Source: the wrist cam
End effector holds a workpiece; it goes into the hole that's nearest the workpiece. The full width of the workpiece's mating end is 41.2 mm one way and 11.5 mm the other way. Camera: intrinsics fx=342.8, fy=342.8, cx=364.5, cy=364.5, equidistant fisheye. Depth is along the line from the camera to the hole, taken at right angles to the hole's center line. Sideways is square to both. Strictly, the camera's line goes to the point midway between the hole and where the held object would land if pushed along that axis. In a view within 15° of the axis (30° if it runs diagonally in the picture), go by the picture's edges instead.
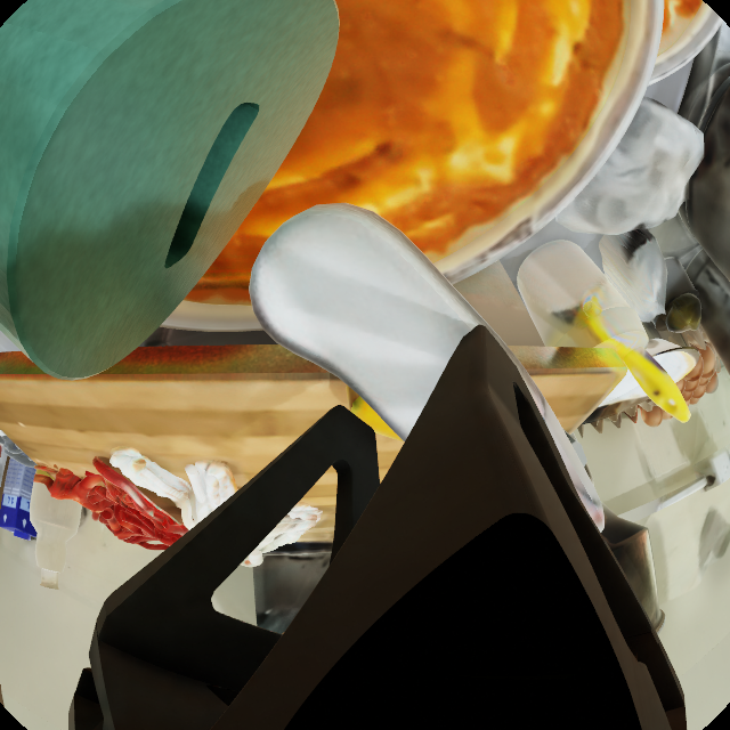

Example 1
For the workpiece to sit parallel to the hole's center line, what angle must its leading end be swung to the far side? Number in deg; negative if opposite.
1
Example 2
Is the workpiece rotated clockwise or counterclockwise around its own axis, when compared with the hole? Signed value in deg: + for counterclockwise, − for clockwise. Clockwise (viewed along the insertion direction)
10
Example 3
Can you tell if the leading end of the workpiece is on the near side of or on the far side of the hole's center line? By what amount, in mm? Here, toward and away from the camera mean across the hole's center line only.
0.4 mm to the near side
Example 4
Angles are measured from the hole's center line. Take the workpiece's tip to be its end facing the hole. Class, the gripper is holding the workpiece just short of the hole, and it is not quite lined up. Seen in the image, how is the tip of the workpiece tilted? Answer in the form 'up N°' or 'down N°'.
up 12°
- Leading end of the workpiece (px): (275, 232)
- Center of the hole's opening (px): (205, 189)
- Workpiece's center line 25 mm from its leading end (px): (354, 317)
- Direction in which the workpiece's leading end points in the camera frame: [-0.65, -0.68, -0.33]
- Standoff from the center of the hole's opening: 18.8 mm
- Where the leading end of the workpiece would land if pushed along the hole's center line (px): (206, 187)
